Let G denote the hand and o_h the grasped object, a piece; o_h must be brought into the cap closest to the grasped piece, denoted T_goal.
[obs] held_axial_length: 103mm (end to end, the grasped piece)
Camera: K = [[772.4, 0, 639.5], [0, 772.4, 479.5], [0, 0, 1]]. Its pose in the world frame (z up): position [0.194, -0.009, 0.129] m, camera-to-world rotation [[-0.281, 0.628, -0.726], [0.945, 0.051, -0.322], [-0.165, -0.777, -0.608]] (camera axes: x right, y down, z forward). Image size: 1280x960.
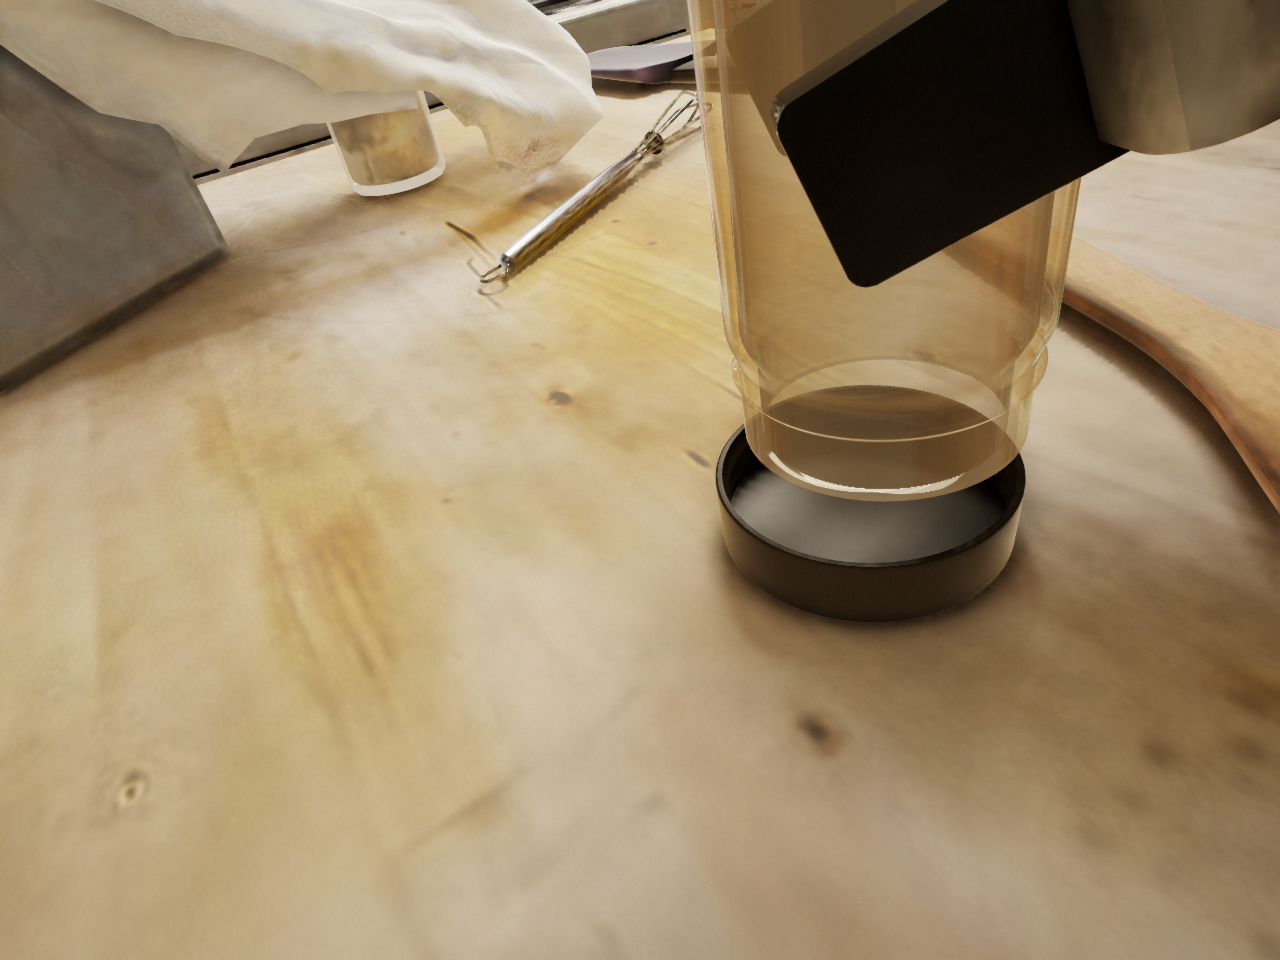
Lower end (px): [879, 417]
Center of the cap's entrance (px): [862, 463]
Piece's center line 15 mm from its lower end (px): [881, 336]
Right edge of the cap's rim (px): [1017, 465]
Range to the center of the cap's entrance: 13.5 cm
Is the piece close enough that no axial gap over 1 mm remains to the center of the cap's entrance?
No
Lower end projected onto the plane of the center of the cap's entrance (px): [878, 445]
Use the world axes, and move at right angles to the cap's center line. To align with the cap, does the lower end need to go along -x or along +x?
+x
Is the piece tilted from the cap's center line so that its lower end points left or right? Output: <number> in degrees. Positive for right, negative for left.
0
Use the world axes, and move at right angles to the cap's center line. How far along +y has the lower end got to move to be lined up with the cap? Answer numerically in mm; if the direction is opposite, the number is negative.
-2
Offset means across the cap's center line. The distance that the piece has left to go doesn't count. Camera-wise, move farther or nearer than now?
Nearer
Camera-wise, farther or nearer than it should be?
Farther
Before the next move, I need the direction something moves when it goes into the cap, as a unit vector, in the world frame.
[0.00, 0.00, -1.00]
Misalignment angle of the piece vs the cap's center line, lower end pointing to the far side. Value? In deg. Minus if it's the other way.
-1
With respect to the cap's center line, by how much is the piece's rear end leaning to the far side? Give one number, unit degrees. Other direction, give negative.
1
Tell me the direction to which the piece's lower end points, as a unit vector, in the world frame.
[0.02, 0.01, -1.00]
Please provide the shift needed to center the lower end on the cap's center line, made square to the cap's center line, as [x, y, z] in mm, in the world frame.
[5.1, -2.4, 0.0]
